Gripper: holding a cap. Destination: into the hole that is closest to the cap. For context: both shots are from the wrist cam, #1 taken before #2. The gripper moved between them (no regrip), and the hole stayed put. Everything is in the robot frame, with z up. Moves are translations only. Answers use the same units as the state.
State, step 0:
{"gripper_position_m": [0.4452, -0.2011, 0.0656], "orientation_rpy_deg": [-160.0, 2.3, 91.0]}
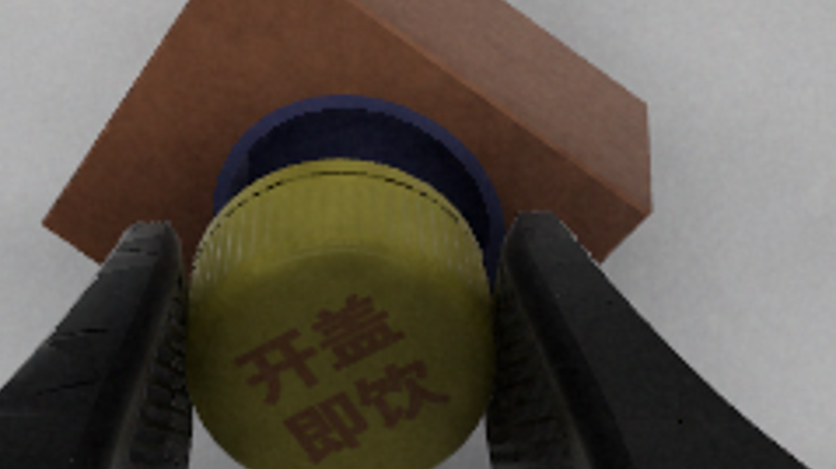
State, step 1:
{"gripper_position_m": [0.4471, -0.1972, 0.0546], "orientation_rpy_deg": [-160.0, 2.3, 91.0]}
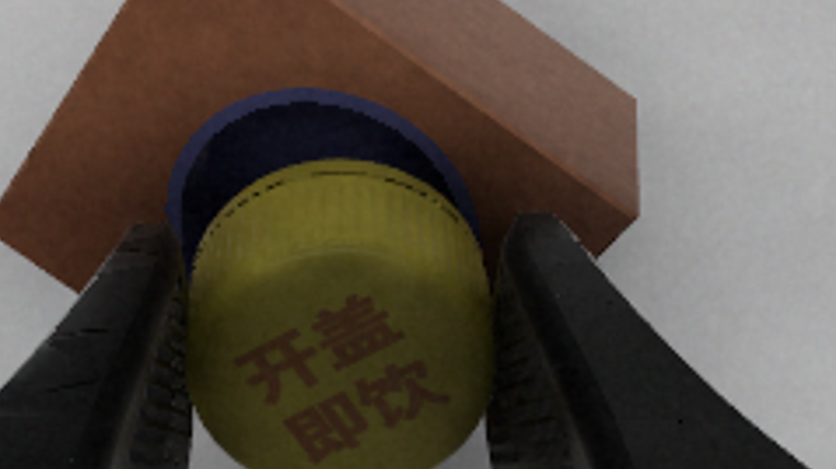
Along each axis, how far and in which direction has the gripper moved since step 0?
[0.0019, 0.0039, -0.0110]

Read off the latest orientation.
[-160.0, 2.3, 91.0]

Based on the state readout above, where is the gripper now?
[0.4471, -0.1972, 0.0546]
